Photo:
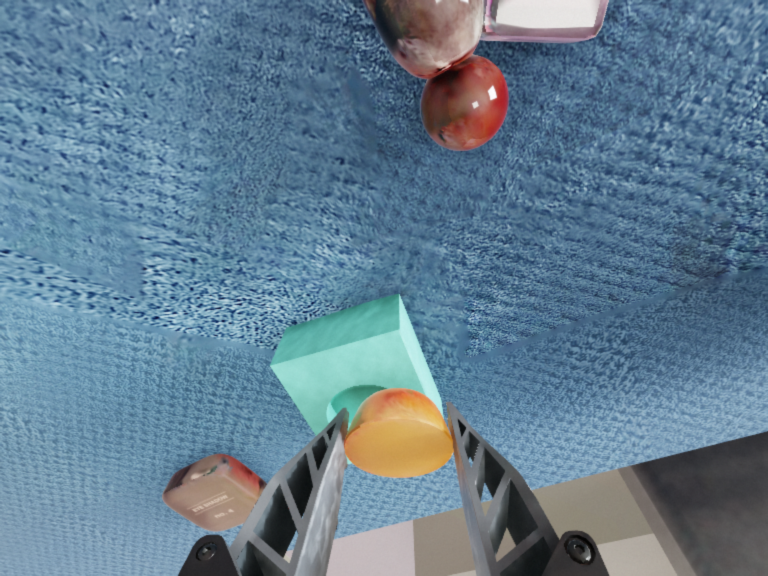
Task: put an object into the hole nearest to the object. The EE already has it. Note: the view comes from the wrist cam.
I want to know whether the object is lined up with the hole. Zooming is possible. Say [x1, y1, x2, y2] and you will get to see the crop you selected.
[260, 240, 510, 490]
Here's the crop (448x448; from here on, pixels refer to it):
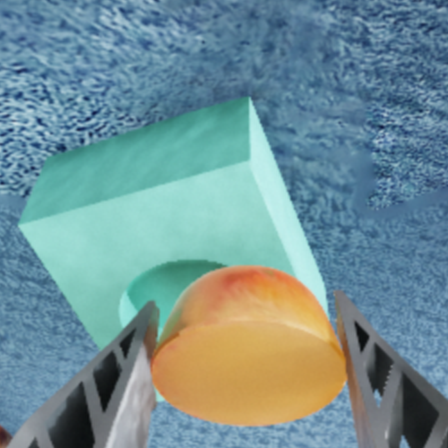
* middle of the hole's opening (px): (195, 316)
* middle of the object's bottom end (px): (247, 307)
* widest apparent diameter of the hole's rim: 152 px
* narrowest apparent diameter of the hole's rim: 106 px
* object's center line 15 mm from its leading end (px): (248, 370)
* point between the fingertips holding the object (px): (248, 321)
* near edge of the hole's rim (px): (195, 259)
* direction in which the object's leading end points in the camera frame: [0.02, -0.60, 0.80]
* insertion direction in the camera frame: [0.03, -0.49, 0.87]
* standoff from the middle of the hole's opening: 13.5 mm
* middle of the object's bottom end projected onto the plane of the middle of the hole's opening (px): (247, 263)
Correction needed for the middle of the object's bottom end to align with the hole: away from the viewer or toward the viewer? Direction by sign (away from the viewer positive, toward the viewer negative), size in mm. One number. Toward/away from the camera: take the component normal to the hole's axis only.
+18.7
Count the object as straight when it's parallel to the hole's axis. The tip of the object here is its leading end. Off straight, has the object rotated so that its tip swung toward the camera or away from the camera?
Toward the camera
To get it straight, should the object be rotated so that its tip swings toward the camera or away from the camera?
Away from the camera
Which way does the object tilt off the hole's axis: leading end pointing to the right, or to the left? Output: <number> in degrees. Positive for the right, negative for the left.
0
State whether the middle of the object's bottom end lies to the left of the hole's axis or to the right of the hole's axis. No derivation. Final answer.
right
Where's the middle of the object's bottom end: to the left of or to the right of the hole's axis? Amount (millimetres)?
right, 12.3 mm
